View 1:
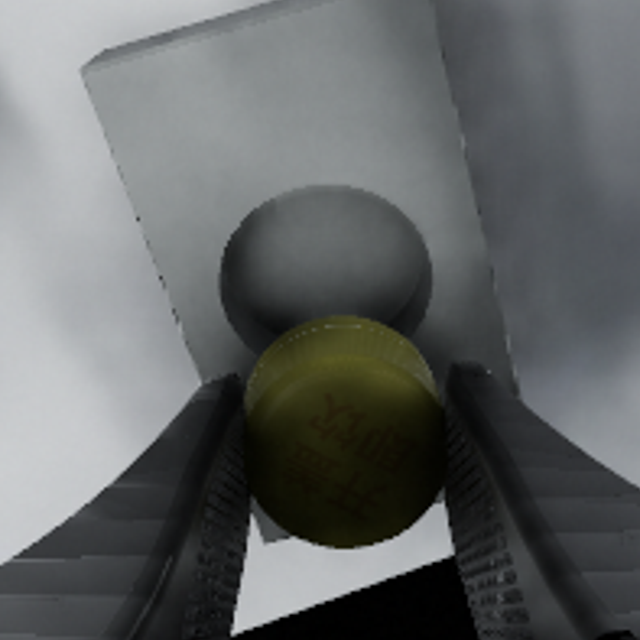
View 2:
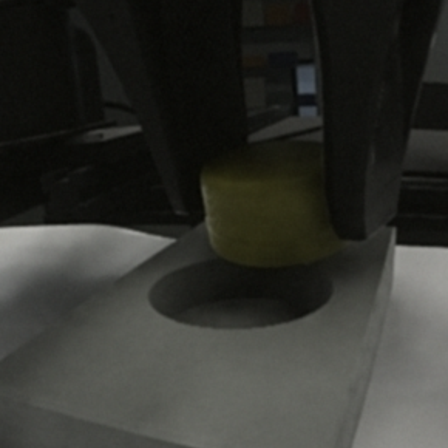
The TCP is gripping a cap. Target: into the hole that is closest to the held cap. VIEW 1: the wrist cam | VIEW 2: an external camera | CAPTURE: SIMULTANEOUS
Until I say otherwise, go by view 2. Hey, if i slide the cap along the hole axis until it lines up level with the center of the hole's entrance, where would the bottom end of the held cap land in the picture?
(284, 255)
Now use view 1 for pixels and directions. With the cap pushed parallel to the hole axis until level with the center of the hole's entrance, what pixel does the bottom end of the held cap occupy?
(339, 387)
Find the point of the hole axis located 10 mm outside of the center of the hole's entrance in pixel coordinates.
(328, 315)
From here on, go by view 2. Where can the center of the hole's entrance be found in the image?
(240, 286)
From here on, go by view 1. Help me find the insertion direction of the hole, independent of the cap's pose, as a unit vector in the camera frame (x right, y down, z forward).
[-0.02, -0.34, 0.94]
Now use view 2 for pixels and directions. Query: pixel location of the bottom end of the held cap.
(283, 231)
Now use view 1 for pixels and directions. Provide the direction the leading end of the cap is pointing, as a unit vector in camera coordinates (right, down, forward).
[-0.01, -0.18, 0.98]
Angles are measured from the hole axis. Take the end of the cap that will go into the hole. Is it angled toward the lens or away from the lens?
Away from the lens
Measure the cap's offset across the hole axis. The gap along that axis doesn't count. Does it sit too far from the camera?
Yes.
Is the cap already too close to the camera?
No
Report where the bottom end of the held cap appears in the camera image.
(340, 405)
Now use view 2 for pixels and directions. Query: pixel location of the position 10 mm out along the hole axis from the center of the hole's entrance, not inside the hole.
(237, 235)
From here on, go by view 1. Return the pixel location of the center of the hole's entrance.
(326, 284)
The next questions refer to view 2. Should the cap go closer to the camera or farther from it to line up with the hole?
Closer
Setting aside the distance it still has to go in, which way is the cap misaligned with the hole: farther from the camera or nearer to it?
Farther
